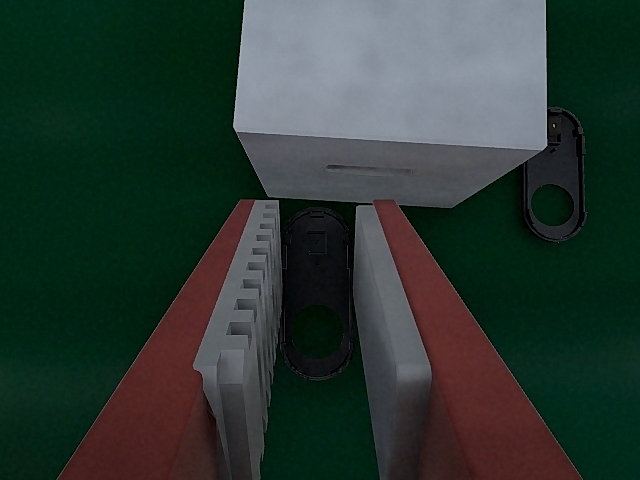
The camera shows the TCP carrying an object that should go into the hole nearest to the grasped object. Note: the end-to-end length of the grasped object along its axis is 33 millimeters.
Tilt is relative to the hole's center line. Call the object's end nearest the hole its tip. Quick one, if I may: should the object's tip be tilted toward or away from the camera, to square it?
Away
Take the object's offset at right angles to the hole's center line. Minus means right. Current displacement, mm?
9.2 mm
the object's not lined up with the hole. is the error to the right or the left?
to the left
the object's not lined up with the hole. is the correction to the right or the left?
to the right
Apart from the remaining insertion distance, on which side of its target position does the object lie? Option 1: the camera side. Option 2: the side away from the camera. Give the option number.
2
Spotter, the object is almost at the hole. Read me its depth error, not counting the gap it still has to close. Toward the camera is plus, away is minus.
-7.2 mm
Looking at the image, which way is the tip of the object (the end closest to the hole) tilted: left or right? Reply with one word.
left
